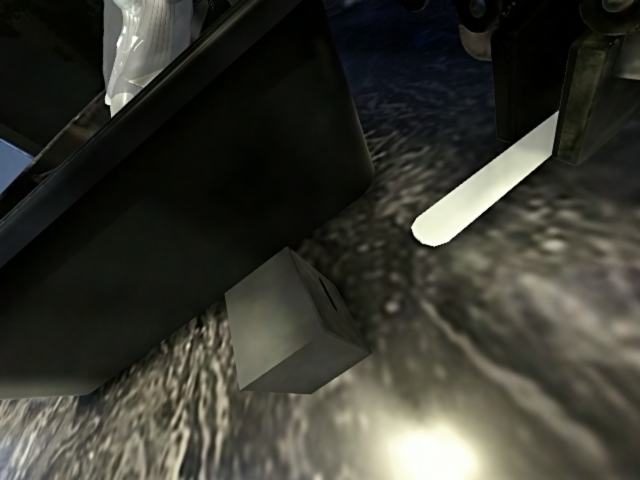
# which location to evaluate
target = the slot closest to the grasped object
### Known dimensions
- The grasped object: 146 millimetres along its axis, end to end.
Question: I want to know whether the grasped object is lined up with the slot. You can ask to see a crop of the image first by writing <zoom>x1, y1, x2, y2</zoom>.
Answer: <zoom>250, 20, 620, 390</zoom>
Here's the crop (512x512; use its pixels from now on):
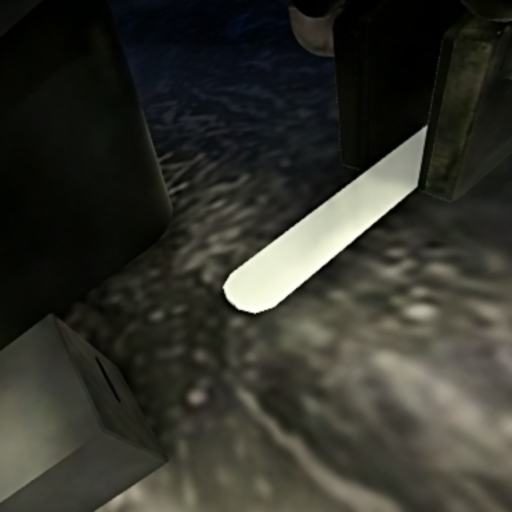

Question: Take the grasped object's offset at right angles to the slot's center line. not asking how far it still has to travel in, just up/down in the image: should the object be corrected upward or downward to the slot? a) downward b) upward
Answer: b

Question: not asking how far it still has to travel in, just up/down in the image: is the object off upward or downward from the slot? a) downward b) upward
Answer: a

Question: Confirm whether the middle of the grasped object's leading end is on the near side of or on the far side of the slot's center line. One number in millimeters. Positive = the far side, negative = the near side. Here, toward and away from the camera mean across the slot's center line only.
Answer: 1.0

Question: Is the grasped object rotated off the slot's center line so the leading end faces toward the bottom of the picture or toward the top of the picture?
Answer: Down

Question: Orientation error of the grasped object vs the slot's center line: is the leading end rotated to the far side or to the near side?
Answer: Near side

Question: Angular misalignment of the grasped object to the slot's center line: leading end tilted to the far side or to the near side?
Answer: Near side
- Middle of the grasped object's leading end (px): [233, 304]
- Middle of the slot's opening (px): [106, 378]
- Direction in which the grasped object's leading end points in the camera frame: [-0.76, 0.65, 0.03]
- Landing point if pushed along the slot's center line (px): [115, 388]
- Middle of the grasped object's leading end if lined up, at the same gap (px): [225, 293]
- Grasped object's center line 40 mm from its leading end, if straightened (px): [393, 190]
